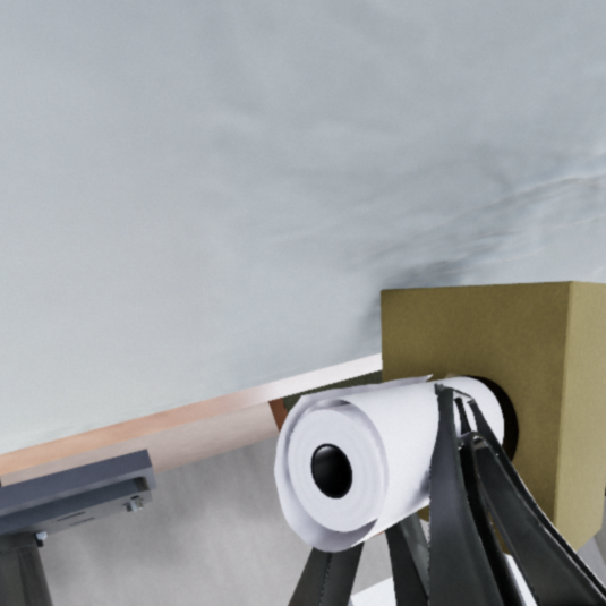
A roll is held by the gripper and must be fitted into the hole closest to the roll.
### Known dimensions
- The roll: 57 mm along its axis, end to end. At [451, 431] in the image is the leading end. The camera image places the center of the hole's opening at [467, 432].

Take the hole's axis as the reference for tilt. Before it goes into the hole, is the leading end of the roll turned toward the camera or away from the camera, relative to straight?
away
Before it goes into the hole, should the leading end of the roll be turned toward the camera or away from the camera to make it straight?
toward
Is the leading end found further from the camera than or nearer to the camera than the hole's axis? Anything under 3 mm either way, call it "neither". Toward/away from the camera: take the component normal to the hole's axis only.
neither
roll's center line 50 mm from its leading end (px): [345, 468]
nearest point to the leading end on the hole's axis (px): [453, 437]
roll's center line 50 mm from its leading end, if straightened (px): [322, 472]
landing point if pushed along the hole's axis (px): [464, 426]
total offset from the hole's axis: 2.1 mm
